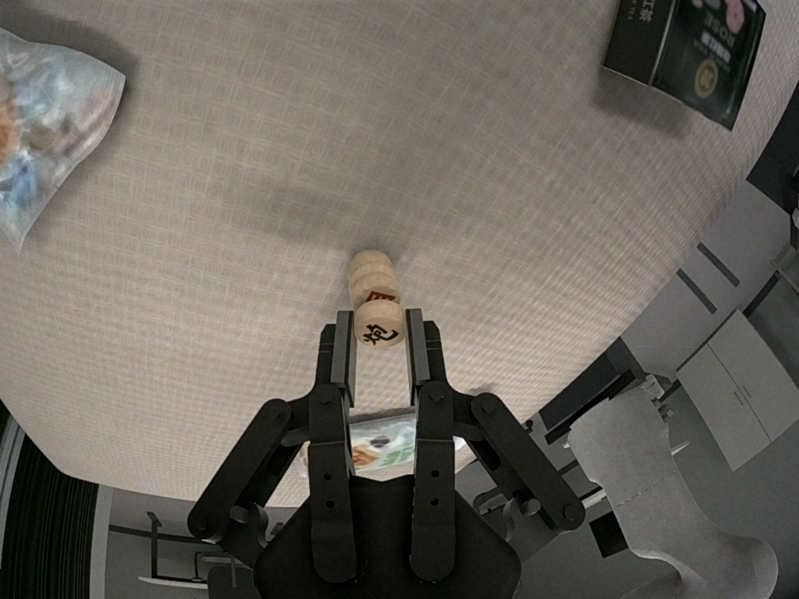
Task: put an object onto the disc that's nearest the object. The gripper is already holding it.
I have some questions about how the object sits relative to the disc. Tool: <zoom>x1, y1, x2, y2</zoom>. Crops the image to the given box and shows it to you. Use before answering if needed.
<zoom>330, 250, 430, 350</zoom>
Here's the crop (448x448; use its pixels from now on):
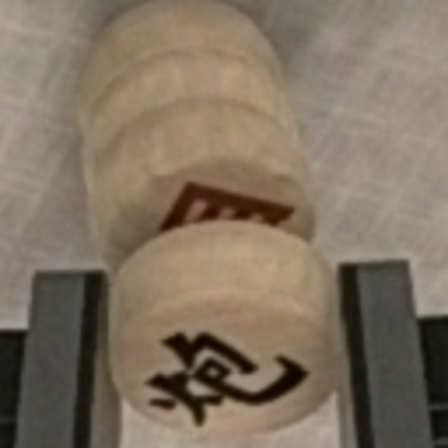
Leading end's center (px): (226, 292)
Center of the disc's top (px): (211, 240)
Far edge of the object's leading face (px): (244, 362)
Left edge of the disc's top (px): (104, 267)
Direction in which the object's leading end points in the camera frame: [-0.05, -0.73, 0.69]
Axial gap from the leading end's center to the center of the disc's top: 0.74 cm
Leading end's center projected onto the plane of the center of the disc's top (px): (213, 242)
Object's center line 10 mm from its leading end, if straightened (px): (244, 364)
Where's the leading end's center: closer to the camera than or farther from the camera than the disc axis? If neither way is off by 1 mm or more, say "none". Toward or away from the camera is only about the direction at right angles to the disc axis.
none
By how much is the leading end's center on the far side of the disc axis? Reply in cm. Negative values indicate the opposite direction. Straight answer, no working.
0.03
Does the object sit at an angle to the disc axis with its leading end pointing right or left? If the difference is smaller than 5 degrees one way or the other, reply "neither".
Right
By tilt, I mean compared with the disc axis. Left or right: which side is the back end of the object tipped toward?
Left
